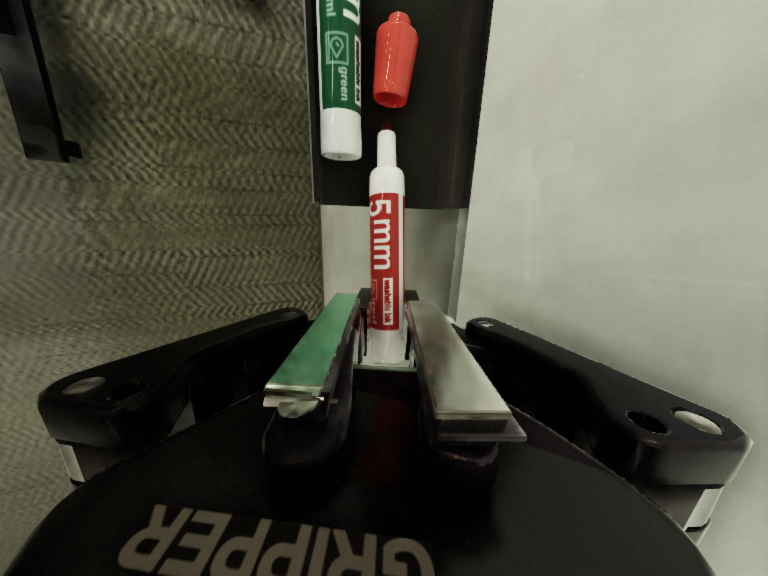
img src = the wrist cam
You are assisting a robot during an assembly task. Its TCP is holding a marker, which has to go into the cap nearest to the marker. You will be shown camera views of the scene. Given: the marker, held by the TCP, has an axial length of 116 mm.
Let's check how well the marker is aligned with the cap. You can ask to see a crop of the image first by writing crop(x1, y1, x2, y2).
crop(330, 60, 450, 180)
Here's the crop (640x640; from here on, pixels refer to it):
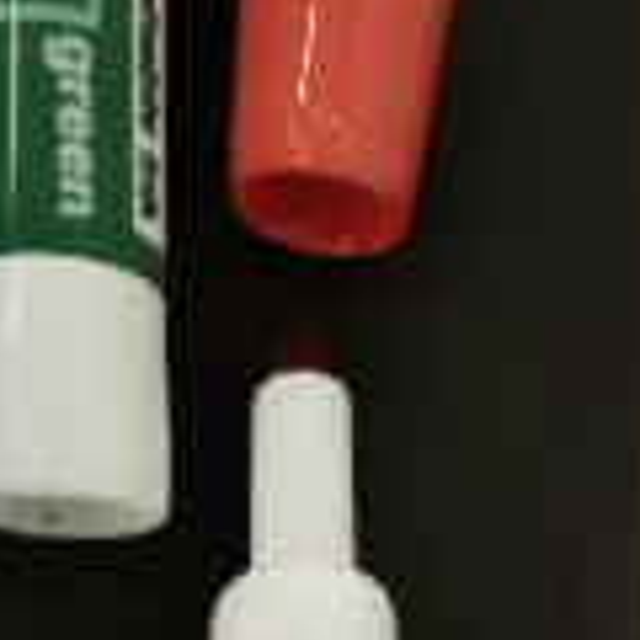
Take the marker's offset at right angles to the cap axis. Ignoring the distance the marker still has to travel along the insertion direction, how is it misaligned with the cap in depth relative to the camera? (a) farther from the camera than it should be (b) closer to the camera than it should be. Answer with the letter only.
a
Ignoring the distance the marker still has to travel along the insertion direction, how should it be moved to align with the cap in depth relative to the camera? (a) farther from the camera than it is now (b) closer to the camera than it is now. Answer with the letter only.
b
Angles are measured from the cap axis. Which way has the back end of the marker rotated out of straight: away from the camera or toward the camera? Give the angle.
Toward the camera, 10°
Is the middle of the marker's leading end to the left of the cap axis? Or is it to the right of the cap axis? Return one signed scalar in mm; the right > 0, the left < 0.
-0.2
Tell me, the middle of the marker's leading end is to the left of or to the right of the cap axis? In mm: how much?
0.2 mm left
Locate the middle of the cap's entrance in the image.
x=318, y=215
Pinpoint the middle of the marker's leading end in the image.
x=301, y=336
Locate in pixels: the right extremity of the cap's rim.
x=396, y=229
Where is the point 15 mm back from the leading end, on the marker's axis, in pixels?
x=302, y=509
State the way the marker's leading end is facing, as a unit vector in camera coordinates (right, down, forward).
[-0.01, -1.00, -0.09]
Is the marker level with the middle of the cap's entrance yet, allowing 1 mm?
No
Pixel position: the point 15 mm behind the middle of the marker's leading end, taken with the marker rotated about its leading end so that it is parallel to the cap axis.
x=278, y=517
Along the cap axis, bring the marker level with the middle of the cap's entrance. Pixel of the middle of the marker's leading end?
x=312, y=241
